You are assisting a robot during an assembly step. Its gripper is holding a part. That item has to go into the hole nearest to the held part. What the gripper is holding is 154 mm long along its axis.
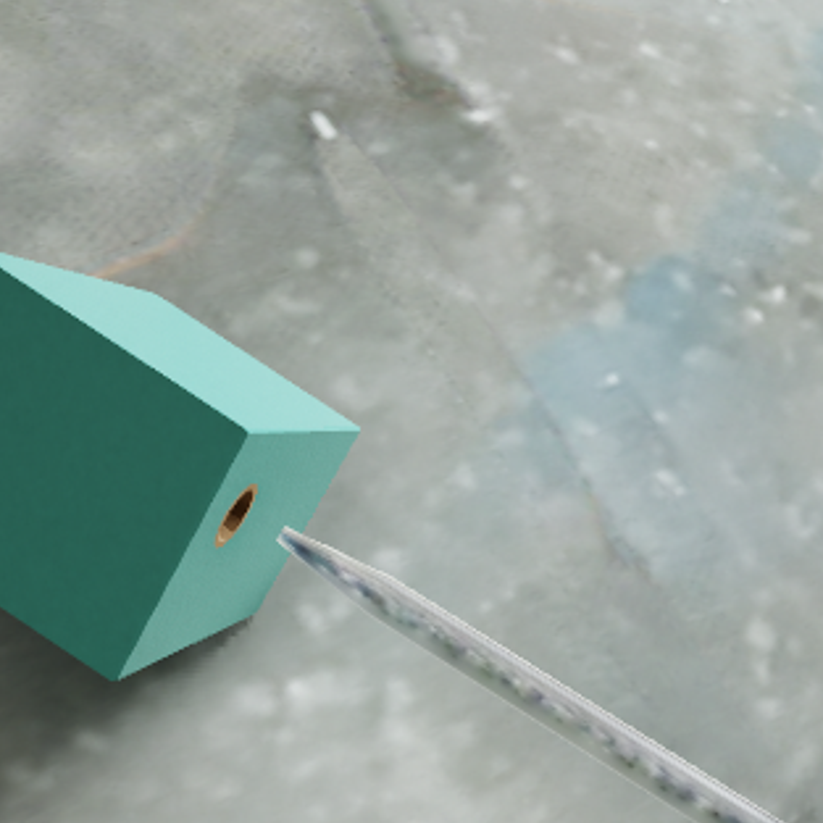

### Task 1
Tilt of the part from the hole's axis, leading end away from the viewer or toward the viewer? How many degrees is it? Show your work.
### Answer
Leading end at [282, 534]
50 mm back along its center line: [642, 761]
If it were straight, that would be at [634, 767]
The difference has a component of 4.8 px toward the viewer
At about 1.36 px/mm, that's 4.8 / 1.36 = 3.5 mm
Its tail end leans asin(3.5 / 50) = 4° that way, so its leading end points away from the viewer
Answer: Away, 4°

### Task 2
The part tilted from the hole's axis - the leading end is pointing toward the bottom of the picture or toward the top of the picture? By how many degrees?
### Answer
Down, 1°

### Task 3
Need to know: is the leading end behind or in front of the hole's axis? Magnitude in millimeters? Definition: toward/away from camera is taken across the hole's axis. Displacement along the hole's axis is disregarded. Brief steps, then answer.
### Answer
Leading end at [282, 534], hole at [236, 516]
Gap along the axis ≈ 7.0 mm
Pushed straight in, it lands at [233, 502]
Its miss has a component of 9.9 px toward the viewer
Scale that way ≈ 2.12 px/mm
Offset = 9.9 / 2.12 = 4.7 mm
Answer: In front, 4.7 mm
